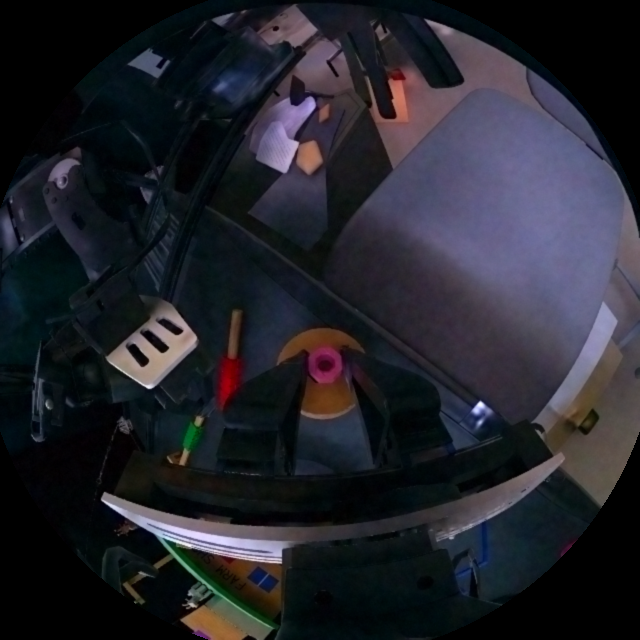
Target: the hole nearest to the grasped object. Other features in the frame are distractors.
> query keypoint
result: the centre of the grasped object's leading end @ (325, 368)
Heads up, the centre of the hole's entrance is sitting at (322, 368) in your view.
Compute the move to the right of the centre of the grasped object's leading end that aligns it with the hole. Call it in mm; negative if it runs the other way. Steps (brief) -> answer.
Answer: Leading end at (325, 368), hole at (322, 368)
Gap along the axis ≈ 3.2 mm
Pushed straight in, it lands at (325, 369)
Its miss has a component of 2.7 px to the right
Scale that way ≈ 1.5 px/mm
Offset = 2.7 / 1.5 = 1.8 mm
Answer: -1.8
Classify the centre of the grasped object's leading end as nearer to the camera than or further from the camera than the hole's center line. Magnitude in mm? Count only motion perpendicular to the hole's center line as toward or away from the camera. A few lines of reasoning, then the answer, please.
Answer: Leading end at (325, 368), hole at (322, 368)
Gap along the axis ≈ 3.2 mm
Pushed straight in, it lands at (325, 369)
Its miss has a component of 1.5 px nearer to the camera
Scale that way ≈ 1.39 px/mm
Offset = 1.5 / 1.39 = 1.1 mm
Answer: 1.1 mm nearer
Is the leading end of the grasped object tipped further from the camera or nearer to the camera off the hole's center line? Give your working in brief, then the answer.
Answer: If it were straight, the grasped object would be seen about 21° from end-on
It's seen about 14° from end-on
Its back end leans 21 - 14 = 7° nearer to the camera, so its leading end points further from the camera
Answer: further
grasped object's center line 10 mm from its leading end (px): (325, 364)
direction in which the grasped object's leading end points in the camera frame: [0.02, 0.43, 0.90]
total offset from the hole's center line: 2.1 mm
